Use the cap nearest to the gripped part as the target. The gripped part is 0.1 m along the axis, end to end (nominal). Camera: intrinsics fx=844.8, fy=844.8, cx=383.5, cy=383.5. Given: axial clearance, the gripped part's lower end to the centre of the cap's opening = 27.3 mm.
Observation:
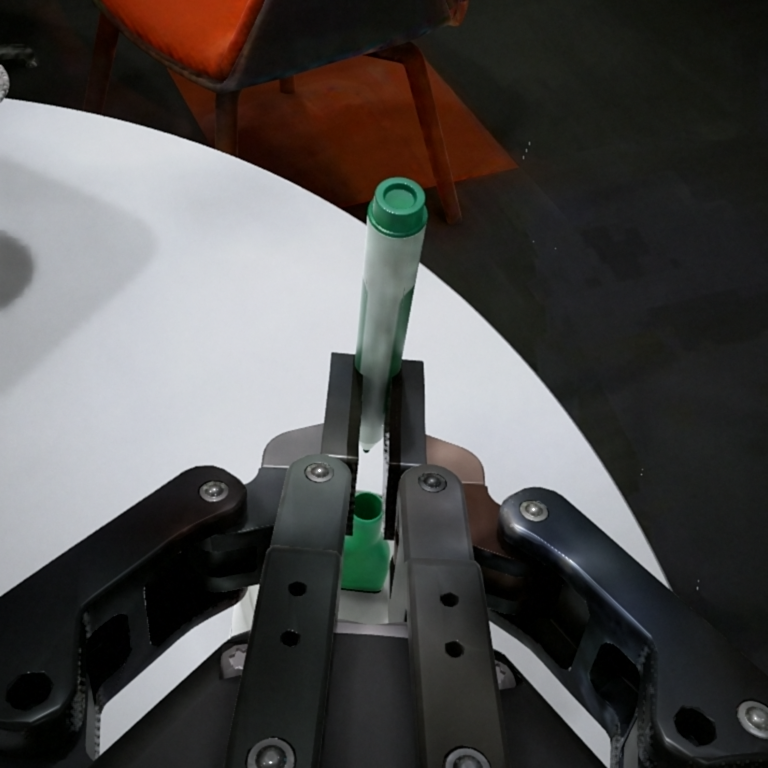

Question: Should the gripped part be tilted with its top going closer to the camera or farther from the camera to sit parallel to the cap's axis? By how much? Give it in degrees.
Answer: 10° farther

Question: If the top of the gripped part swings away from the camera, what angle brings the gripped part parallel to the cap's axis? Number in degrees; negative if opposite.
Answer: +10

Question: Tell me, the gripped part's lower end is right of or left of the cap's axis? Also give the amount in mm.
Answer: 2 mm left

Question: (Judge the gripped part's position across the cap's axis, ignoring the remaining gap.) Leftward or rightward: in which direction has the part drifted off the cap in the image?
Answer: Leftward

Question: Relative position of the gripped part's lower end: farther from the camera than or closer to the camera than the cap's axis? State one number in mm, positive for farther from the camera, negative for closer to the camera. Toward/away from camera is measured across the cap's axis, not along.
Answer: 0
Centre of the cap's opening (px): [366, 506]
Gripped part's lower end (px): [365, 453]
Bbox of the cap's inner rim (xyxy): [350, 493, 382, 520]
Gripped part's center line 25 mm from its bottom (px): [371, 409]
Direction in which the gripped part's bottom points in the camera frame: [-0.08, 0.50, 0.86]
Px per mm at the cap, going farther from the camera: 2.9
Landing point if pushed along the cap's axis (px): [358, 506]
